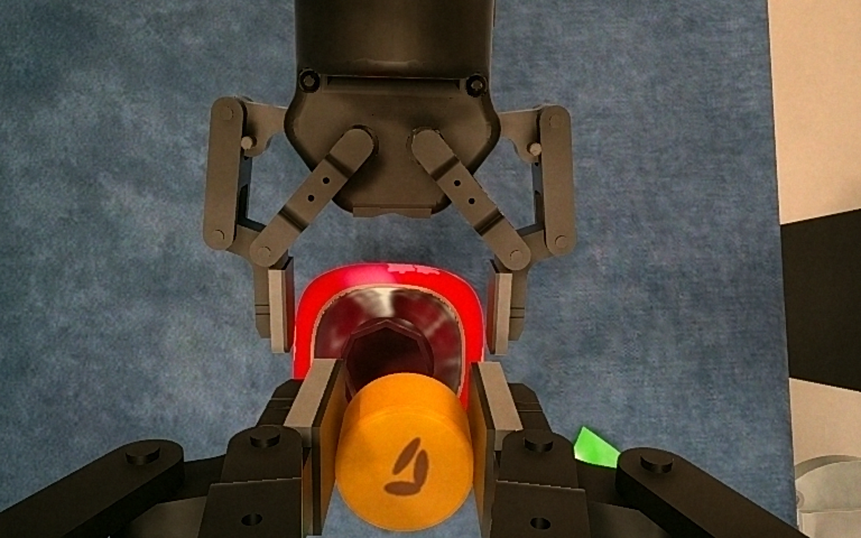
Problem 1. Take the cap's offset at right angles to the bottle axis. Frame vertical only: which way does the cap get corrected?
Toward the top

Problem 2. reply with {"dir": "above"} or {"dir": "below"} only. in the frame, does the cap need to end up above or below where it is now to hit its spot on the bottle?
{"dir": "above"}

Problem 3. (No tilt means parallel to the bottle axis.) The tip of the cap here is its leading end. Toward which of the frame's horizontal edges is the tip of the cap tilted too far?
Toward the top edge

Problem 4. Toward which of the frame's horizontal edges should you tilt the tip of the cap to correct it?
Toward the bottom edge

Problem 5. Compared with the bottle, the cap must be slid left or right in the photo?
Left
